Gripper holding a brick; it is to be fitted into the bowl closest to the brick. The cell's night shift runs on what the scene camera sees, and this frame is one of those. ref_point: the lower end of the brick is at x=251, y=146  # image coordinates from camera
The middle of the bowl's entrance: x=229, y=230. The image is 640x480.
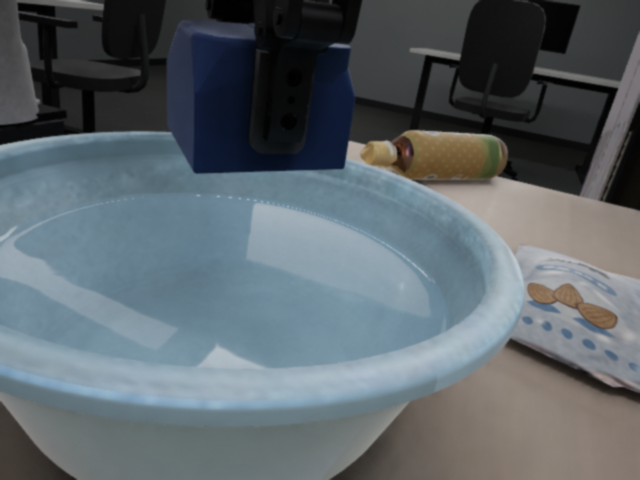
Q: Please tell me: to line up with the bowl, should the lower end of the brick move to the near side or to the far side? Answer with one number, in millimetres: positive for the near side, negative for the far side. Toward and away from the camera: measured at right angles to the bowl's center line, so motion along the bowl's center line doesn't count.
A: 15.2
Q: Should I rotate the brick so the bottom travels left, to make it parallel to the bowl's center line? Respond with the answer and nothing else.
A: yes
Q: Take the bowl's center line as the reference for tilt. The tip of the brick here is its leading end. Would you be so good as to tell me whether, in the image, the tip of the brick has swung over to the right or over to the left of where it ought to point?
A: It has swung 2° over to the right.
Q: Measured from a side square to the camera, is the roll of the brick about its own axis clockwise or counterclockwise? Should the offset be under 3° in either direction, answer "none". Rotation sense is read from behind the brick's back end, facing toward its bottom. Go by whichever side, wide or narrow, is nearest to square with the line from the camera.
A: counterclockwise
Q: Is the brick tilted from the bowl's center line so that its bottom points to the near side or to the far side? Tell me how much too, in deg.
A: 4° to the far side
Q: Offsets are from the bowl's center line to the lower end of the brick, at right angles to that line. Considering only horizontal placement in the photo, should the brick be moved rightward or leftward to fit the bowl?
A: It should be moved leftward.
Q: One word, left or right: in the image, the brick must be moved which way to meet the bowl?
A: left
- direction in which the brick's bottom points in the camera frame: [-0.13, 0.88, 0.46]
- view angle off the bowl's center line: 67°
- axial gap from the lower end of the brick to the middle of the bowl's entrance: 36.5 mm
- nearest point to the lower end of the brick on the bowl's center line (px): x=235, y=153
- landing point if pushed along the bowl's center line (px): x=244, y=219
